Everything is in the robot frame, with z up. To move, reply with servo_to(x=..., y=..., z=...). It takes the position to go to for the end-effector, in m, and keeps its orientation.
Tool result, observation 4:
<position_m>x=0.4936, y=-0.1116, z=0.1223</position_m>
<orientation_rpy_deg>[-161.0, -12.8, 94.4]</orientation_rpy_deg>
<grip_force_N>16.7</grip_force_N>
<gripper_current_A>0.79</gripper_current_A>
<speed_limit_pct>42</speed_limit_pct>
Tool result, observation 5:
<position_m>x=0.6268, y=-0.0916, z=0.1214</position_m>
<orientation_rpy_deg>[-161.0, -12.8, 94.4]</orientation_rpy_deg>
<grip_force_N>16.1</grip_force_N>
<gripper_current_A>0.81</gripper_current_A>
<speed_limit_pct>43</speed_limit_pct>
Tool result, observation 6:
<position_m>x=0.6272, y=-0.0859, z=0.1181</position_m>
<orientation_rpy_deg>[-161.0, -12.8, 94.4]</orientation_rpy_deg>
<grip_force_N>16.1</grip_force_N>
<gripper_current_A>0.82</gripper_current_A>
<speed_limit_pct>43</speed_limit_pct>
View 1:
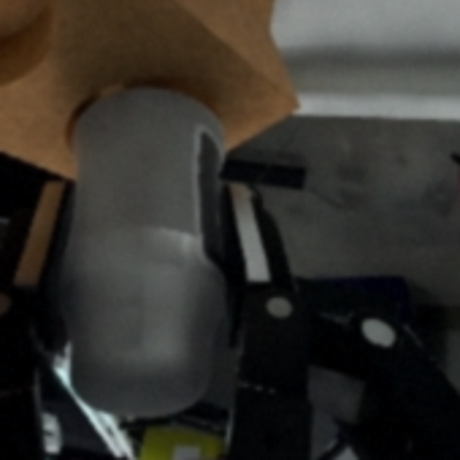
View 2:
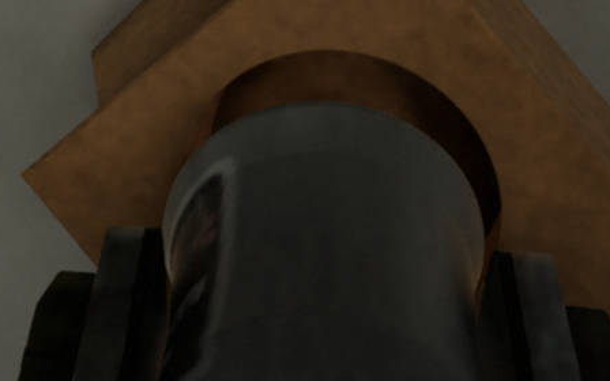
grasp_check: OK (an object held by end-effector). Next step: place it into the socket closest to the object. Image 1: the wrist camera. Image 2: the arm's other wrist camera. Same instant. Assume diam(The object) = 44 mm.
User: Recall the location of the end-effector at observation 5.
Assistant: x=0.6268, y=-0.0916, z=0.1214
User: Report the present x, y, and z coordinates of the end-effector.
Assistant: x=0.6272, y=-0.0859, z=0.1181
